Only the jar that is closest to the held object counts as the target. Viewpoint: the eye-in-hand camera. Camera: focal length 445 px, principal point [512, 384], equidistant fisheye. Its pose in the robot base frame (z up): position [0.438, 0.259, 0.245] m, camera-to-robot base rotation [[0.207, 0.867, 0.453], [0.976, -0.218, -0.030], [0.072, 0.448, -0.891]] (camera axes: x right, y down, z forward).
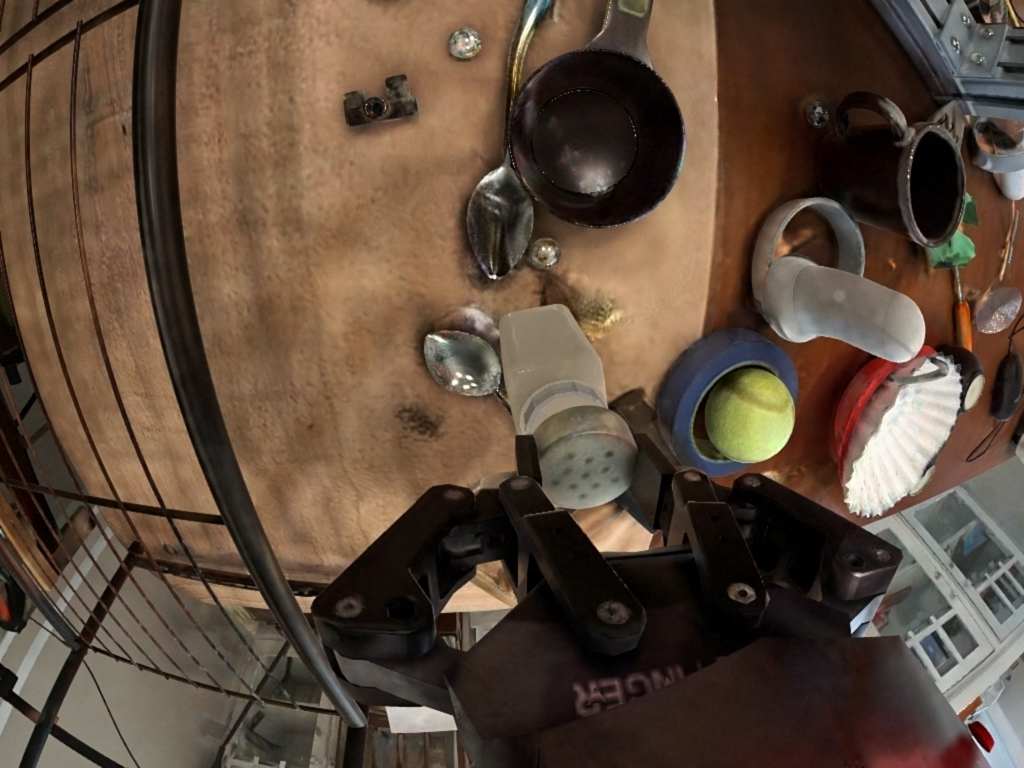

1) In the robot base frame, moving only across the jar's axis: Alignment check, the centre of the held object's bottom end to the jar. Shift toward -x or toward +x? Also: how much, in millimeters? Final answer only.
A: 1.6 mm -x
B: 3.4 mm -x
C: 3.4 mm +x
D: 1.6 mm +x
A

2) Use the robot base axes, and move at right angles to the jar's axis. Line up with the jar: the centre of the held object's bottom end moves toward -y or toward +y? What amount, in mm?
2.1 mm -y

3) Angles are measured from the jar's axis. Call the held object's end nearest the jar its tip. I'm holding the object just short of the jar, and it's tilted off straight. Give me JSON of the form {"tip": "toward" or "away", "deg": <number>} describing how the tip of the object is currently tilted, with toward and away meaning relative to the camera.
{"tip": "toward", "deg": 4}

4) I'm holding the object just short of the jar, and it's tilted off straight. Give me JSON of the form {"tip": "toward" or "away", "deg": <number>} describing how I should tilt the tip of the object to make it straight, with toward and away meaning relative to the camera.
{"tip": "away", "deg": 4}

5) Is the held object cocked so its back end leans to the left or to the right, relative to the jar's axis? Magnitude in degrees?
3° left

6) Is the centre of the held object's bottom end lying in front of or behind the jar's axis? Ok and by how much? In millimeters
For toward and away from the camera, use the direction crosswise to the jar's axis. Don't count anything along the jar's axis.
1.9 mm behind

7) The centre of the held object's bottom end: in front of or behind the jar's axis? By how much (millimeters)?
1.9 mm behind

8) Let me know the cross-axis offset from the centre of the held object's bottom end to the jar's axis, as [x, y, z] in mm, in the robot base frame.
[-1.6, -2.1, 0.0]

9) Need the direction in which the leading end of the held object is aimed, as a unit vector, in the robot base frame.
[-0.08, 0.04, -1.00]

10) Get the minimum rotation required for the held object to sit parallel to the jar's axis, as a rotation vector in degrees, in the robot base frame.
[-3, -5, 0]

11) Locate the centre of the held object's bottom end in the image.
[579, 446]

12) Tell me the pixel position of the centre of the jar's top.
[568, 429]

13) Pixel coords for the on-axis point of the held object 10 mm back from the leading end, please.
[583, 463]

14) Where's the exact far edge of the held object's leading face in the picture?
[591, 480]

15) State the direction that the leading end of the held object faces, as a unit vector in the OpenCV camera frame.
[-0.05, -0.53, 0.85]

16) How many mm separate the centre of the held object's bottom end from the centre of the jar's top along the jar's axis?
10.3 mm

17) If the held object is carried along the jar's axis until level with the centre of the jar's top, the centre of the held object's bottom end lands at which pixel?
[574, 432]

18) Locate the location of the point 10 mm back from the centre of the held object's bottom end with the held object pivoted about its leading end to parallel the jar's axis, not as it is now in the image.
[584, 461]
